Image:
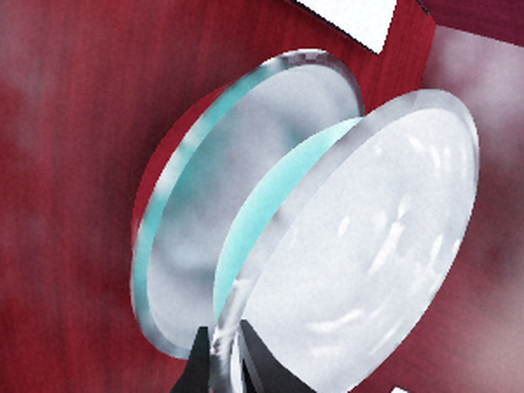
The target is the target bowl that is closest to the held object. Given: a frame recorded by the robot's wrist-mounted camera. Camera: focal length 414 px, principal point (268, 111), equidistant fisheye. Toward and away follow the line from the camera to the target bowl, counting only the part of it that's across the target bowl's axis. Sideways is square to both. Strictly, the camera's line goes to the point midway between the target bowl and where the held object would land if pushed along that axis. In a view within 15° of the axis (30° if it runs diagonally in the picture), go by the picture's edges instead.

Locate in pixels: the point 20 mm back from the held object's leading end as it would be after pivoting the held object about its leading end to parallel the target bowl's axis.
(343, 252)
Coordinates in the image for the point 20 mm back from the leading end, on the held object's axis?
(339, 254)
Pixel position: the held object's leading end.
(311, 235)
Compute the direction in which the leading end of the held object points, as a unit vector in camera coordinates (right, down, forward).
[-0.61, -0.27, 0.75]
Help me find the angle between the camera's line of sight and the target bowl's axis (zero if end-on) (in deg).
62
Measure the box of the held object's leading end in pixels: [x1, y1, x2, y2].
[226, 141, 376, 316]
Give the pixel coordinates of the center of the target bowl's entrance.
(279, 221)
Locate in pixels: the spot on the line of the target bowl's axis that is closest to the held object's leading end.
(310, 238)
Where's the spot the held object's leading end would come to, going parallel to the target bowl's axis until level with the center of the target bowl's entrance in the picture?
(280, 218)
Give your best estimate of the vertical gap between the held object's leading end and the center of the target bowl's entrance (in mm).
21.2
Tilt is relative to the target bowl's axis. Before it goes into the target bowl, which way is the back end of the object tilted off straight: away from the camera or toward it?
The back end is tilted 12° toward the camera.
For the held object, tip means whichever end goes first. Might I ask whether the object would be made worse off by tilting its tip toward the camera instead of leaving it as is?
No
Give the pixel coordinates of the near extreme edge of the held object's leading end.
(252, 199)
